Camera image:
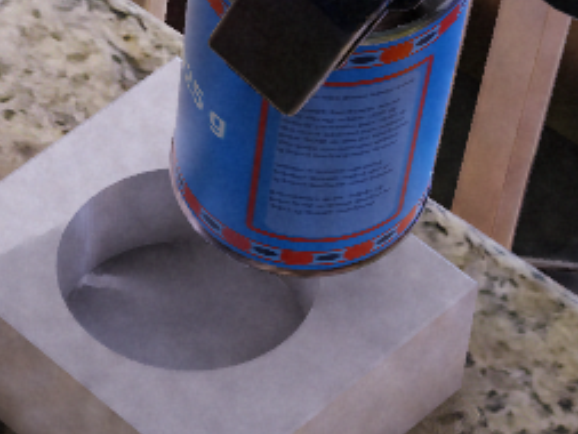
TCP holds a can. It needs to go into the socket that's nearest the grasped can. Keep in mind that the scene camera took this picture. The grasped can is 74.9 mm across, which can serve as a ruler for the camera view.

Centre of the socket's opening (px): (188, 266)
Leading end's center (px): (300, 167)
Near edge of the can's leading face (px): (291, 277)
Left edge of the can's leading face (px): (169, 154)
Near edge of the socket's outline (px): (178, 370)
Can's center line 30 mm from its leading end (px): (310, 106)
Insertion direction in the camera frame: [-0.03, 0.62, 0.78]
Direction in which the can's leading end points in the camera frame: [-0.05, 0.52, 0.85]
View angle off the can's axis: 35°
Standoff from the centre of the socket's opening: 30.3 mm
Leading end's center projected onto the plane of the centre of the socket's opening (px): (293, 236)
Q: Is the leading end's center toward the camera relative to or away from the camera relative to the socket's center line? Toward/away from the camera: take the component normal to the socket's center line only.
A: Away
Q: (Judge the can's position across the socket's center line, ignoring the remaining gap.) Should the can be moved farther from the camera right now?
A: No
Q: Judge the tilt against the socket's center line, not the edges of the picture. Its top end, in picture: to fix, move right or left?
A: left
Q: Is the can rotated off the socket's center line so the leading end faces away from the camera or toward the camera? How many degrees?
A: Away, 7°
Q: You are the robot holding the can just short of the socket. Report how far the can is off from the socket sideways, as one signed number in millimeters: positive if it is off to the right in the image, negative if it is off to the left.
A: +29.8 mm
